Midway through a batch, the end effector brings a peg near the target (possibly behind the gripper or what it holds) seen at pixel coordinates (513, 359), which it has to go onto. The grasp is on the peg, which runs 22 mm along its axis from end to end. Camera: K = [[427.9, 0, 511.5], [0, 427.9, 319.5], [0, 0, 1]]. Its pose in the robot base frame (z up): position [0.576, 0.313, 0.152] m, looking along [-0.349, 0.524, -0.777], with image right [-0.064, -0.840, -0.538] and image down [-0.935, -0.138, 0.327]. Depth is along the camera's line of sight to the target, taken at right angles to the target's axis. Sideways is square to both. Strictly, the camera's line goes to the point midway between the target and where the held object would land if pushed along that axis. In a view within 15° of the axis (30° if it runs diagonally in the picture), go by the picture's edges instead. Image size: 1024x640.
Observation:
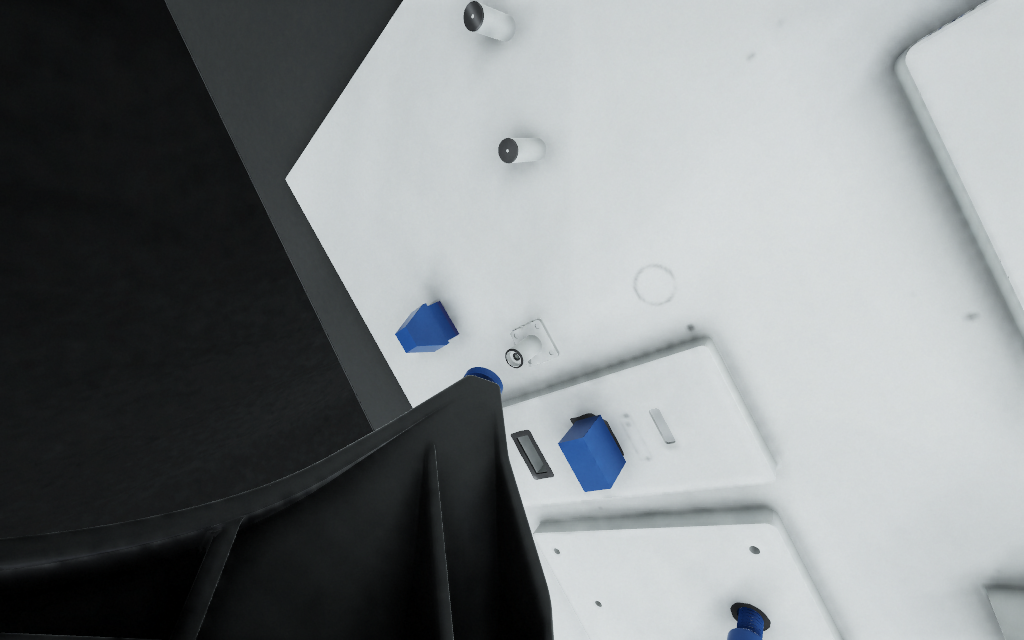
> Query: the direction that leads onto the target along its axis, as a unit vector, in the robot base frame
[0.00, 0.00, -1.00]

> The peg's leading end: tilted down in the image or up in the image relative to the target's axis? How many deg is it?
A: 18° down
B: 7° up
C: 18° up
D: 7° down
C

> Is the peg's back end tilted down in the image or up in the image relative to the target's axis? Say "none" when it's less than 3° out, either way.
Down

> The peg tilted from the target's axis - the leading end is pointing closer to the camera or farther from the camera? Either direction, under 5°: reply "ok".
ok

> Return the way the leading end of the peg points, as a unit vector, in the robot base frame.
[0.21, 0.23, -0.95]

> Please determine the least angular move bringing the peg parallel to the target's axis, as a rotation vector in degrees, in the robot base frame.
[-13, 12, 0]
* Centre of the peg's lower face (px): x=484, y=382
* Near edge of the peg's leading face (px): x=496, y=372
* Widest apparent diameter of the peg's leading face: 41 px
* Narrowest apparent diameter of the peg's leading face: 28 px
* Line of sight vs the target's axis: 42°
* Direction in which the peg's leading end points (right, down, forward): [0.31, -0.54, 0.79]
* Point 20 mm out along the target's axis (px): x=483, y=381
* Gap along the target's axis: 20.2 mm
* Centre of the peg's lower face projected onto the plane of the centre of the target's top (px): x=514, y=359
